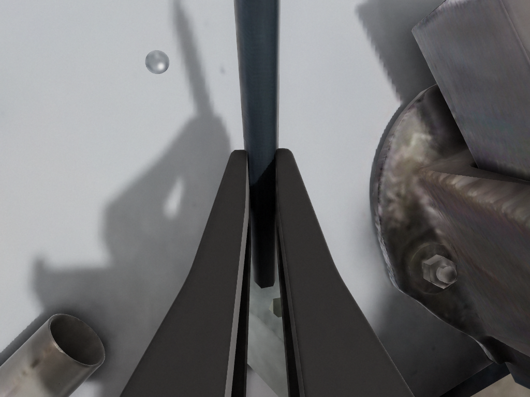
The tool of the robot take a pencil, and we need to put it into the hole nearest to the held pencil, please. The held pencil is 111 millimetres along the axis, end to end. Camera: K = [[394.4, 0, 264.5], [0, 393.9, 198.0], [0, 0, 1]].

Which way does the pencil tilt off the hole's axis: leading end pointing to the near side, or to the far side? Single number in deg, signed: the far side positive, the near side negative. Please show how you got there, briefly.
Leading end at (265, 278)
50 mm back along its center line: (262, 163)
If it were straight, that would be at (259, 136)
The difference has a component of 22.3 px to the near side
At about 1.99 px/mm, that's 22.3 / 1.99 = 11.2 mm
Its tail end leans asin(11.2 / 50) = 13° that way, so its leading end points to the far side
Answer: 13
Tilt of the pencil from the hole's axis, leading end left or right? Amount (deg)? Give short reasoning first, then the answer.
Leading end at (265, 278)
50 mm back along its center line: (262, 163)
If it were straight, that would be at (259, 136)
The difference has a component of 2.6 px right
At about 4.23 px/mm, that's 2.6 / 4.23 = 0.6 mm
Its tail end leans asin(0.6 / 50) = 1° that way, so its leading end points left
Answer: Left, 1 deg
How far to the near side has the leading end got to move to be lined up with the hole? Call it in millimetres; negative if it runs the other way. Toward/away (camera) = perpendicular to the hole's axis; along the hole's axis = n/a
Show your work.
Leading end at (265, 278), hole at (282, 306)
Gap along the axis ≈ 6.1 mm
Pushed straight in, it lands at (265, 291)
Its miss has a component of 15.1 px to the far side
Scale that way ≈ 2.43 px/mm
Offset = 15.1 / 2.43 = 6.2 mm
Answer: 6.2
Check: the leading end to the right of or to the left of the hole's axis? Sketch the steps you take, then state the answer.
Leading end at (265, 278), hole at (282, 306)
Gap along the axis ≈ 6.1 mm
Pushed straight in, it lands at (265, 291)
Its miss has a component of 16.2 px left
Scale that way ≈ 3.11 px/mm
Offset = 16.2 / 3.11 = 5.2 mm
Answer: Left
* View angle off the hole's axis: 40 deg
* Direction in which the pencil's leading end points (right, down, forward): [0.02, 0.67, 0.74]
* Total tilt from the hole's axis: 13 deg
